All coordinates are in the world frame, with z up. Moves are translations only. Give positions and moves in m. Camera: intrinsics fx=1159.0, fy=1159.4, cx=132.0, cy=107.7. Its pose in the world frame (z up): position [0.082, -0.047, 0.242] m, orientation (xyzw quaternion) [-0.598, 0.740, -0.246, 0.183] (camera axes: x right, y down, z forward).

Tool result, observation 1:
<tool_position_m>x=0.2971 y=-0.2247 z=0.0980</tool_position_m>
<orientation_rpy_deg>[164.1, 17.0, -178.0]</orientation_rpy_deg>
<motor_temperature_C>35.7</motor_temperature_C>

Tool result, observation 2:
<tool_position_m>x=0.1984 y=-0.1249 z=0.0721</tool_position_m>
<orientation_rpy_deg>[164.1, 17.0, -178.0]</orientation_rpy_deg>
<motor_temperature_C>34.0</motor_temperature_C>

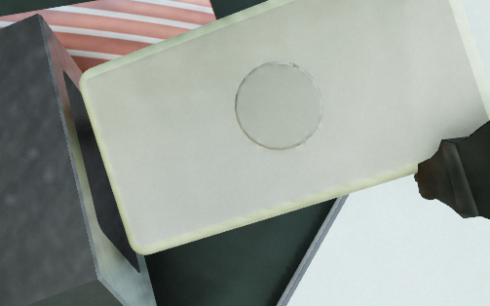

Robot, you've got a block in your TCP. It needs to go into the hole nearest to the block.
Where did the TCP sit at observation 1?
x=0.2971 y=-0.2247 z=0.0980
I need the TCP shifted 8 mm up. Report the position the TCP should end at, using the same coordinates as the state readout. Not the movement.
x=0.1984 y=-0.1249 z=0.0801
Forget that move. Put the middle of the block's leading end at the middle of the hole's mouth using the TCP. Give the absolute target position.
x=0.1984 y=-0.1213 z=0.0702
